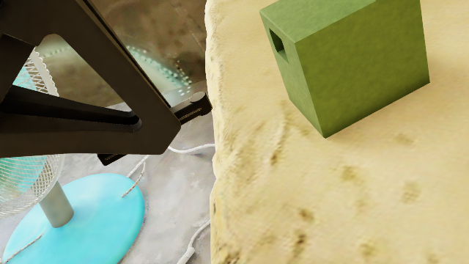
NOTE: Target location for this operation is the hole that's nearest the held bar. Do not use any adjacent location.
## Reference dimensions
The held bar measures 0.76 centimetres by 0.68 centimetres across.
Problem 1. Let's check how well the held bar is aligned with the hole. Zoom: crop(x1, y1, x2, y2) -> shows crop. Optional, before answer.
crop(160, 0, 370, 210)
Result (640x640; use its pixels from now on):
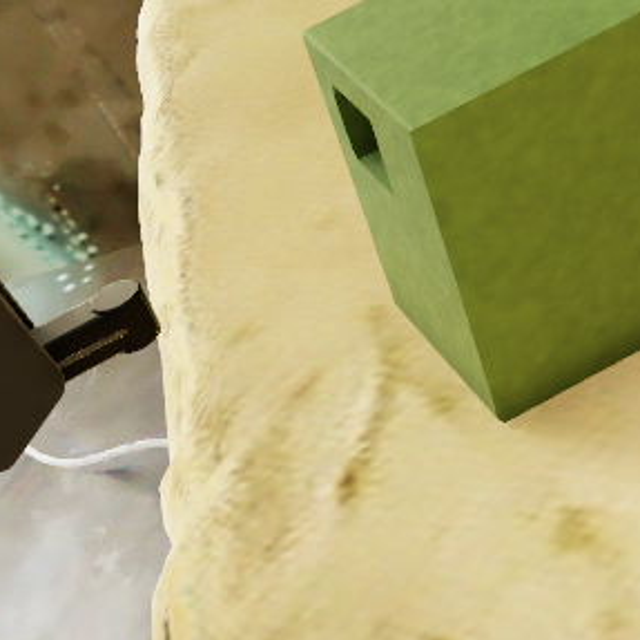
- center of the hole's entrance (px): (362,139)
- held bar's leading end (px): (150,301)
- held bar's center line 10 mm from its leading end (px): (79,339)
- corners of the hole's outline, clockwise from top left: (329,81), (369,119), (395,198), (355,157)
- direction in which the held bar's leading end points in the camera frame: [0.88, -0.48, 0.07]
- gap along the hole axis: 32.0 mm
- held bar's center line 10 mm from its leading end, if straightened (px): (79,338)
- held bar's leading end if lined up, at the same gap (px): (131,259)
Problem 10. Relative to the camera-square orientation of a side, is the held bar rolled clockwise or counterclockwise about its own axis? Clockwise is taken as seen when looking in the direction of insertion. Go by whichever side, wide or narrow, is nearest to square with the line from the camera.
clockwise
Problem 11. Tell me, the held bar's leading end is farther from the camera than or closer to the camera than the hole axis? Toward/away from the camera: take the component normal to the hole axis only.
farther
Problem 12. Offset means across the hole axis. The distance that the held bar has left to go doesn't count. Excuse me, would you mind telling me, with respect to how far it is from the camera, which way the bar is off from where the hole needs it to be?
Too far from the camera
